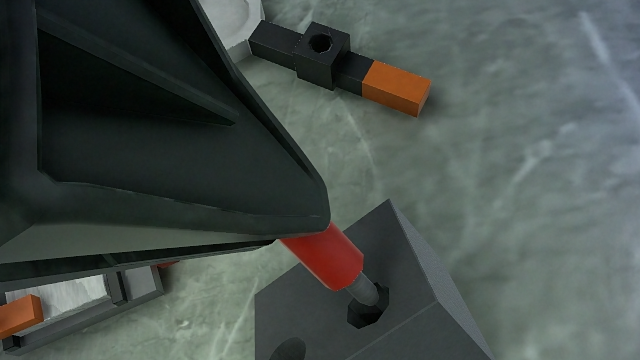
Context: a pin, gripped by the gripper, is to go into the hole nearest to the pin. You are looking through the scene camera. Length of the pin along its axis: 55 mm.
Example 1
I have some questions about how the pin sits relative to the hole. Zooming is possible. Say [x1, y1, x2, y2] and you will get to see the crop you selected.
[300, 190, 460, 350]
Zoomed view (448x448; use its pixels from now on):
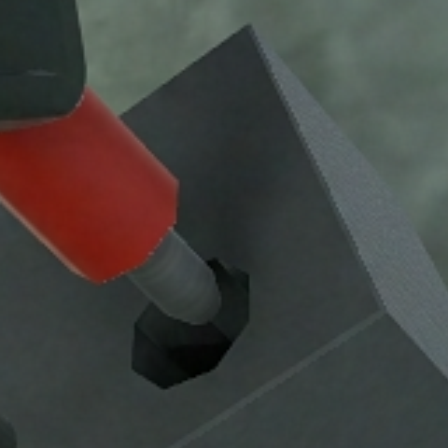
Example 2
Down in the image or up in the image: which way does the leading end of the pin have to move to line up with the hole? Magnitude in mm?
2.0 mm down
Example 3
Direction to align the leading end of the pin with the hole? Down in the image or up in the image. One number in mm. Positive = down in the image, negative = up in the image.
+2.0
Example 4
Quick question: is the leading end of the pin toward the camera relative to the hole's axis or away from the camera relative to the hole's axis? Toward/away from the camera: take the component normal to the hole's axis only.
Toward
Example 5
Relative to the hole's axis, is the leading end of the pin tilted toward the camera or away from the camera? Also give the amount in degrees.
1° toward
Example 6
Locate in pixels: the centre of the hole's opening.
(190,321)
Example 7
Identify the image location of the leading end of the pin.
(206,309)
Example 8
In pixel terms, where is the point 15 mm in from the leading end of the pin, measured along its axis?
(113,214)
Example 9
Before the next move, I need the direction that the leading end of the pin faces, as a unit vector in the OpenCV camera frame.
[0.62, 0.68, 0.40]
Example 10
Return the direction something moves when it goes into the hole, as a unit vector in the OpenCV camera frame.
[0.61, 0.67, 0.42]
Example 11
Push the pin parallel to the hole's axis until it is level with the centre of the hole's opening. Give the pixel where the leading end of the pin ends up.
(218,321)
